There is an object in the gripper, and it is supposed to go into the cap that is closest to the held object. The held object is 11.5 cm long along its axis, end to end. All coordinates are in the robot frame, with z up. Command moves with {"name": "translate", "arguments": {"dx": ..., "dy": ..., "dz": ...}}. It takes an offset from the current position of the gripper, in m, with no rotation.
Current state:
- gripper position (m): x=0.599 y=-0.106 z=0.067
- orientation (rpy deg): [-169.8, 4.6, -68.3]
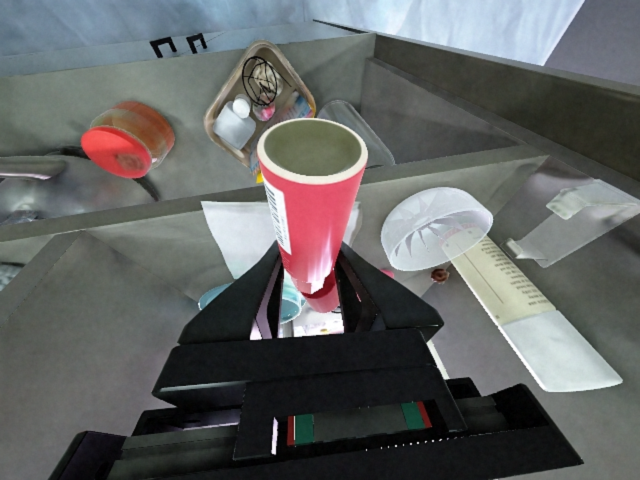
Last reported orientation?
[-169.8, 4.6, -68.3]
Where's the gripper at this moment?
x=0.599 y=-0.106 z=0.067
